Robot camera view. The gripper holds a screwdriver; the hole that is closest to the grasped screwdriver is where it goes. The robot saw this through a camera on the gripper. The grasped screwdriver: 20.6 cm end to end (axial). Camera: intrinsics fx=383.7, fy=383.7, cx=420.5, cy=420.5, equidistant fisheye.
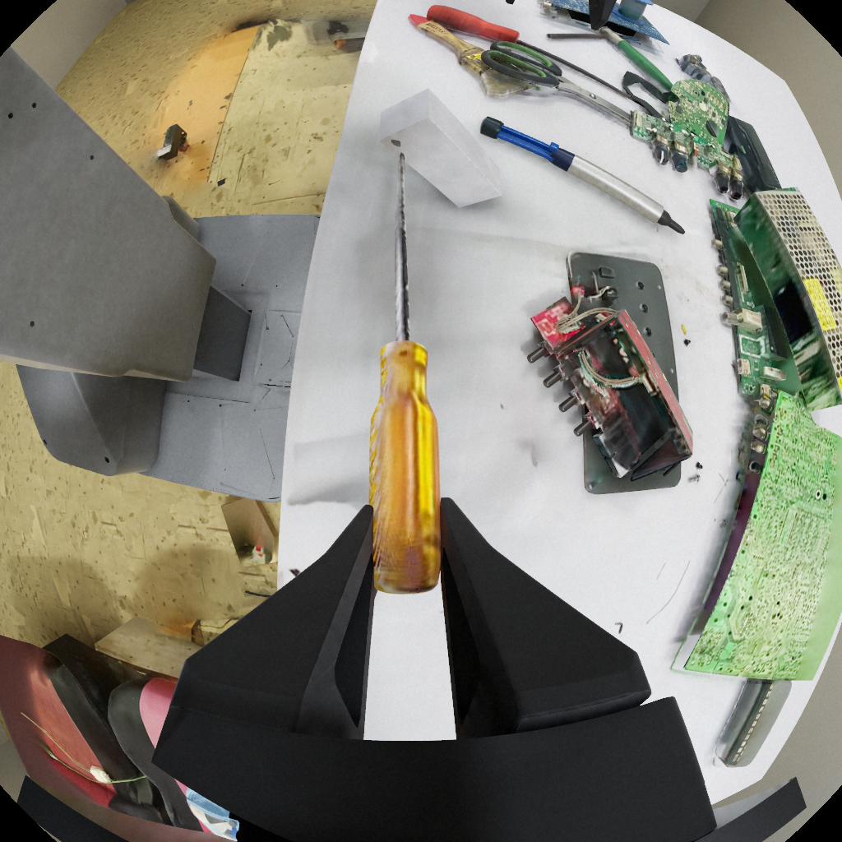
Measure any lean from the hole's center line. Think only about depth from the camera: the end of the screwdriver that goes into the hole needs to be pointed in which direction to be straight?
Toward the camera

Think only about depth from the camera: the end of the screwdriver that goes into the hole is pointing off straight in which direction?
Away from the camera
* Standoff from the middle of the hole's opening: 8.7 mm
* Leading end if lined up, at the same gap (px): [396, 153]
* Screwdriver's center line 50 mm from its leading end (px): [400, 208]
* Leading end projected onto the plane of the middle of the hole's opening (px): [402, 142]
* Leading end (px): [402, 153]
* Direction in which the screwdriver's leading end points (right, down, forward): [-0.02, -0.95, 0.31]
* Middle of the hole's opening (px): [396, 142]

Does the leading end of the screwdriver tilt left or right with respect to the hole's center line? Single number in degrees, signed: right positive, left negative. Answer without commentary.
-0.1
